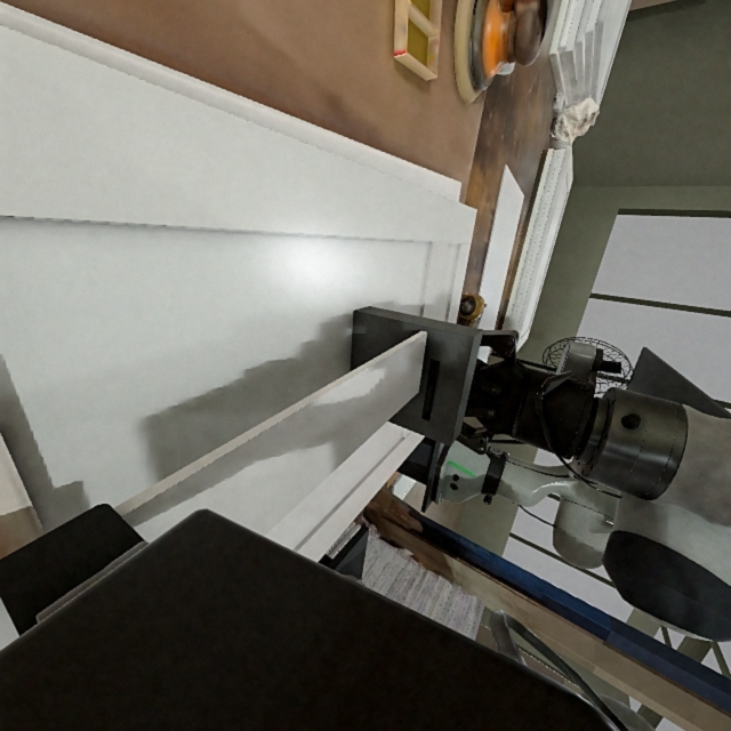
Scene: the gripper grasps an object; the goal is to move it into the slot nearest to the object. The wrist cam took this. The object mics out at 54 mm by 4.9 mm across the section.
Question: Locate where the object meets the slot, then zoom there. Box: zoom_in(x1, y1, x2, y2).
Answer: zoom_in(210, 280, 510, 580)
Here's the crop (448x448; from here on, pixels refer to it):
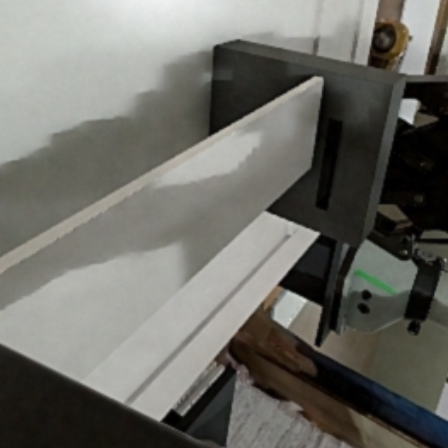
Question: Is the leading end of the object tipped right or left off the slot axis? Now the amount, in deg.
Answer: 0°
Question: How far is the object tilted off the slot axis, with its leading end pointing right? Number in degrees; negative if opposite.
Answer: 0
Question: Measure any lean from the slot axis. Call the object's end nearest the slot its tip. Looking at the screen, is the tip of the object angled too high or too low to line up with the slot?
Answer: Too high
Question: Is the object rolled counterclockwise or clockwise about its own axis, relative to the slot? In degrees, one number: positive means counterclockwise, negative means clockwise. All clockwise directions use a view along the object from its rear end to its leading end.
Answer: 0
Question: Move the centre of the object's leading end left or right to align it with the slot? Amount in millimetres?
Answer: 9.3 mm right
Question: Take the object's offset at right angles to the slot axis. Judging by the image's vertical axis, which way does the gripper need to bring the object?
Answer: Down
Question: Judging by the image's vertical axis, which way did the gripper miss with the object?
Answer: Up
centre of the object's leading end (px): (313, 123)
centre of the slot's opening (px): (328, 165)
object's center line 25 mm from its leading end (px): (293, 138)
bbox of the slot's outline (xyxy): [314, 117, 342, 211]
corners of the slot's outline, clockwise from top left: (329, 117), (342, 121), (327, 211), (314, 206)
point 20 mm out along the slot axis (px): (313, 179)
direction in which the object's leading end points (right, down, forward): [0.54, -0.32, 0.78]
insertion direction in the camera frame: [0.54, -0.29, 0.79]
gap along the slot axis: 3.3 mm
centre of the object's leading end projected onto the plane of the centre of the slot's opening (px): (315, 121)
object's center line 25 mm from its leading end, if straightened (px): (293, 137)
